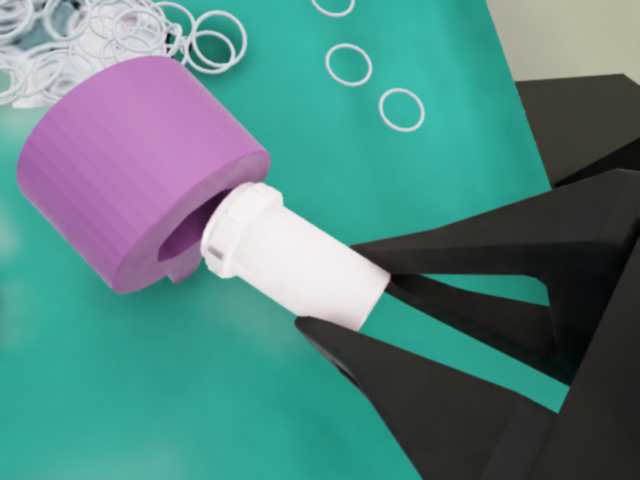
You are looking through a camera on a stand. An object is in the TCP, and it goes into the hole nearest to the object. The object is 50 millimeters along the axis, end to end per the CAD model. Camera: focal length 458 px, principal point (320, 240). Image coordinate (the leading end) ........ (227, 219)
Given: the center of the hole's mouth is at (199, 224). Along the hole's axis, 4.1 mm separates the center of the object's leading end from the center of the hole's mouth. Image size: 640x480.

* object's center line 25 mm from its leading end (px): (295, 263)
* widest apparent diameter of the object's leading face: 88 px
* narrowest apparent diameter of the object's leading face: 29 px
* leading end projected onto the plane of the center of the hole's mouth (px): (218, 209)
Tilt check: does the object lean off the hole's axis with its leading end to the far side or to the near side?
far side
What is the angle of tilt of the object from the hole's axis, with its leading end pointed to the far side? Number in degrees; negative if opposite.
8
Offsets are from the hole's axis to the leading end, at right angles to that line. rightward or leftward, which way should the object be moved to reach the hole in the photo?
leftward
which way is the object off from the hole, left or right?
right
